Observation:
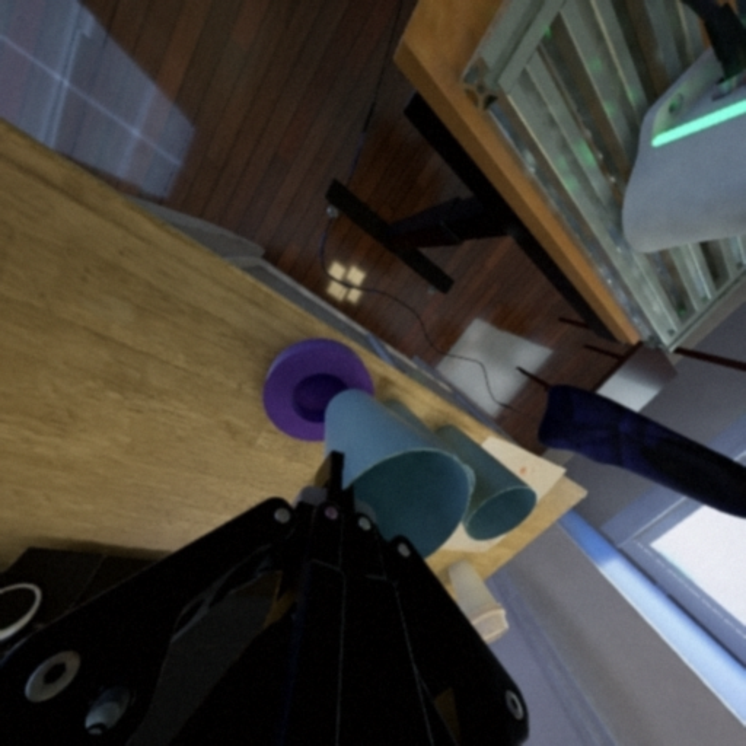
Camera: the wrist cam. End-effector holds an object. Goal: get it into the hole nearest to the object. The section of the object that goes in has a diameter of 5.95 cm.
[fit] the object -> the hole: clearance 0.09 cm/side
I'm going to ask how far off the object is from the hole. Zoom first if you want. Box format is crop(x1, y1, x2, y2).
crop(170, 330, 470, 630)
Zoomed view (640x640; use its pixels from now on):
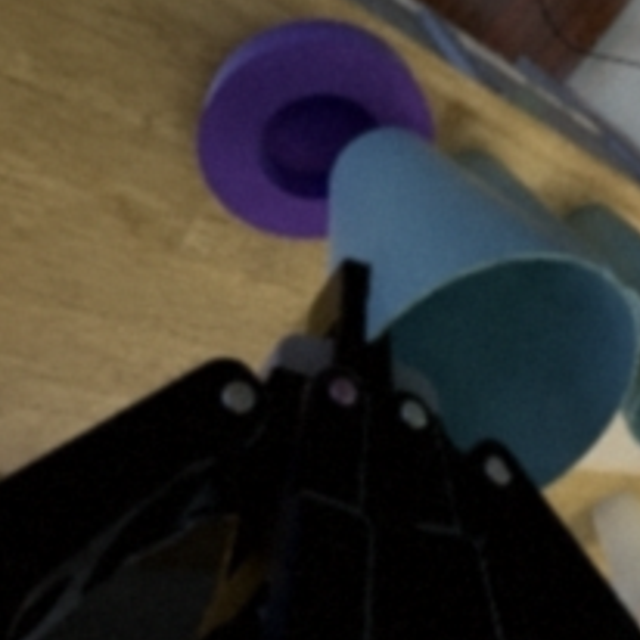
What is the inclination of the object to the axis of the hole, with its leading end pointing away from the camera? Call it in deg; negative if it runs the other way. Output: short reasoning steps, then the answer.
Leading end at (385, 177)
50 mm back along its center line: (413, 235)
If it were straight, that would be at (404, 250)
The difference has a component of 11.7 px nearer to the camera
At about 1.92 px/mm, that's 11.7 / 1.92 = 6.1 mm
Its tail end leans asin(6.1 / 50) = 7° that way, so its leading end points further from the camera
So: 7
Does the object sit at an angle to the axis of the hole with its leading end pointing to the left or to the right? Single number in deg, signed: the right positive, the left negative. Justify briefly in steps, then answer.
Leading end at (385, 177)
50 mm back along its center line: (413, 235)
If it were straight, that would be at (404, 250)
The difference has a component of 11.2 px to the right
At about 2.54 px/mm, that's 11.2 / 2.54 = 4.4 mm
Its tail end leans asin(4.4 / 50) = 5° that way, so its leading end points to the left
So: -5
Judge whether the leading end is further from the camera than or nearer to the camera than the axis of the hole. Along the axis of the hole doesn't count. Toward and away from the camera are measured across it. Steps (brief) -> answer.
Leading end at (385, 177), hole at (322, 149)
Gap along the axis ≈ 19.8 mm
Pushed straight in, it lands at (379, 155)
Its miss has a component of 16.8 px further from the camera
Scale that way ≈ 1.67 px/mm
Offset = 16.8 / 1.67 = 10.1 mm
So: Further
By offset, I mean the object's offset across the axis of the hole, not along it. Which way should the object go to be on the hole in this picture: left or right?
left
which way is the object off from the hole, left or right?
right
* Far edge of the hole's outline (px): (332, 198)
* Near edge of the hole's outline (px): (310, 95)
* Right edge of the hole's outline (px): (382, 137)
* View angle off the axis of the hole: 32°
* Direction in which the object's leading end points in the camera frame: [-0.31, -0.30, 0.90]
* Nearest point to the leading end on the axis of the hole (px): (324, 172)
